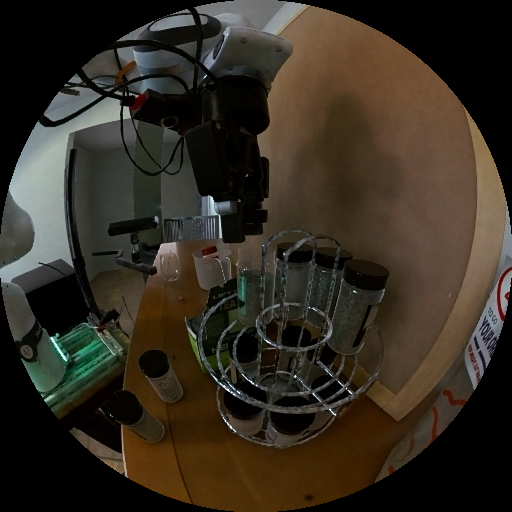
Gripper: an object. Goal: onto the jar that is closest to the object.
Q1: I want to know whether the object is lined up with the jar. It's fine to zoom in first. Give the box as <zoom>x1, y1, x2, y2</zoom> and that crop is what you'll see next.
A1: <zoom>180, 190, 290, 300</zoom>
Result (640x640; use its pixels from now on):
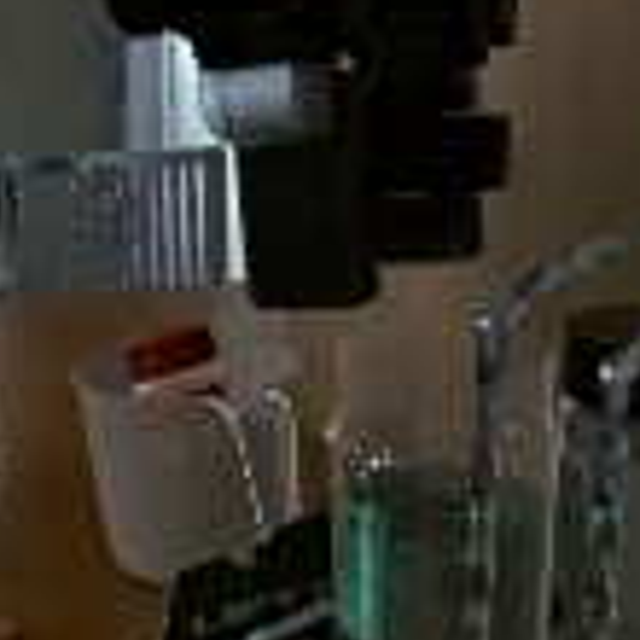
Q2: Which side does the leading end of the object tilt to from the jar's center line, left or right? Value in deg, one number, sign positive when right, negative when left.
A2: -1
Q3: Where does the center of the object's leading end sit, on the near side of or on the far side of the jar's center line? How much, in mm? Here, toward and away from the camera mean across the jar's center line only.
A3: Unclear from this view: somewhere between 2.0 mm to the near side and 12.0 mm to the far side. A closer look or another angle would help.
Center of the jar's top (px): (444, 420)
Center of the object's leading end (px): (385, 180)
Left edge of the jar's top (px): (328, 419)
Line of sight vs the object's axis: 84°
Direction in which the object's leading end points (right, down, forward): [-0.03, 0.95, 0.30]
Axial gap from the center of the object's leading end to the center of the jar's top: 44.6 mm
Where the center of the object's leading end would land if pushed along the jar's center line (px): (384, 417)
